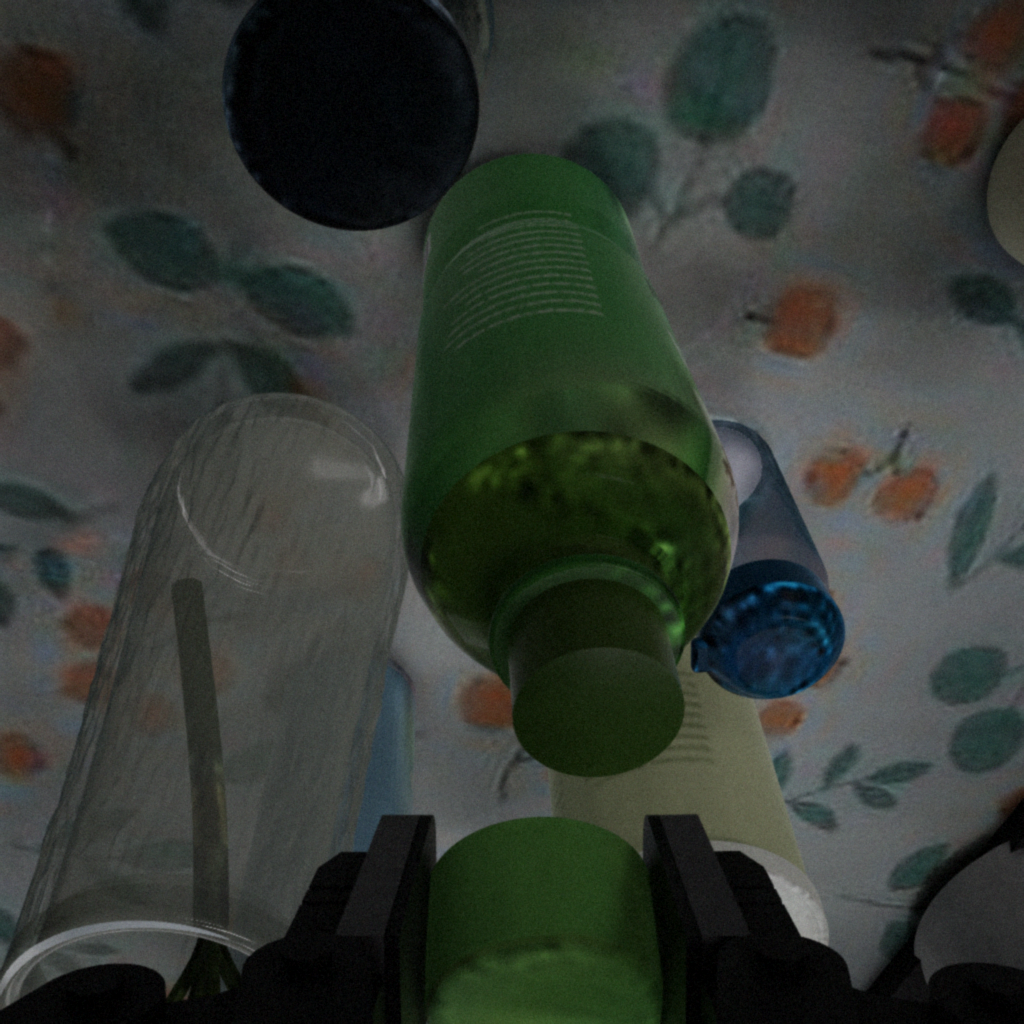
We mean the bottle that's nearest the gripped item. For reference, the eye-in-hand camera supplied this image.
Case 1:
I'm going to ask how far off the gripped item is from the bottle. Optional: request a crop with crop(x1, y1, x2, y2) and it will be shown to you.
crop(240, 484, 780, 1024)
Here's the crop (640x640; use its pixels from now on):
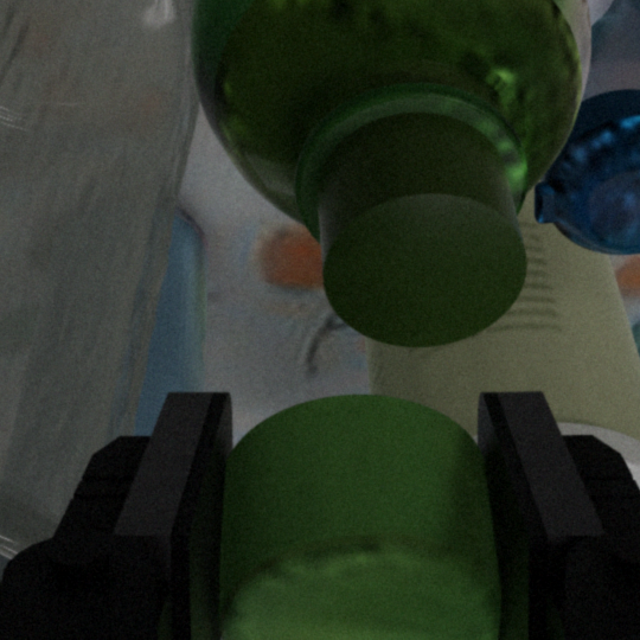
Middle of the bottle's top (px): (424, 274)
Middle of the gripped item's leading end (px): (354, 482)
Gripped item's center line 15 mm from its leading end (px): (361, 606)
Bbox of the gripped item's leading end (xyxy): [221, 392, 485, 562]
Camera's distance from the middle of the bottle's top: 17.6 cm
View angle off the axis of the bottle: 43°
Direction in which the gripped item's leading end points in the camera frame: [-0.03, -0.56, 0.83]
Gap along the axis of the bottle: 29 mm
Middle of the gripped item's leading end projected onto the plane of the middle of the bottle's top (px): (341, 298)
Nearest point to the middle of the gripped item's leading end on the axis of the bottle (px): (451, 455)
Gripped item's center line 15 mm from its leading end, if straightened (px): (362, 602)

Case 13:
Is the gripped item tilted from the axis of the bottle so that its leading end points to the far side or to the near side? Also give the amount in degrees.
Near side, 2°

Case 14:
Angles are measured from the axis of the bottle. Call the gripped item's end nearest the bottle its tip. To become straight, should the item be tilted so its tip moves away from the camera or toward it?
It should be tilted so its tip moves away from the camera.

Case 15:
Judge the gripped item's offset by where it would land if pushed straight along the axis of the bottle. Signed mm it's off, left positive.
11 mm

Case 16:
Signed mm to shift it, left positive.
-11 mm

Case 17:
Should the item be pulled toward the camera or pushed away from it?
pulled
